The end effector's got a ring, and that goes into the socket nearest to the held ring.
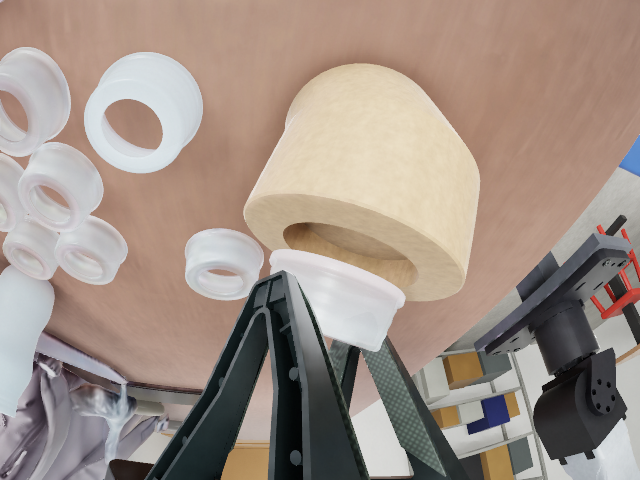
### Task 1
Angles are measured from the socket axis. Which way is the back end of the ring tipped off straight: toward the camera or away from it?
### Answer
The back end is tipped away from the camera.
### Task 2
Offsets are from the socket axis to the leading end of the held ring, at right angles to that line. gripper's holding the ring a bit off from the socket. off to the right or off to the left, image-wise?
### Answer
to the left
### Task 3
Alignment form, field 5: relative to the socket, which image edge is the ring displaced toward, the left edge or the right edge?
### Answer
Left edge
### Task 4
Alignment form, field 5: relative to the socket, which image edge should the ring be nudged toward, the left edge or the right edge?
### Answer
Right edge
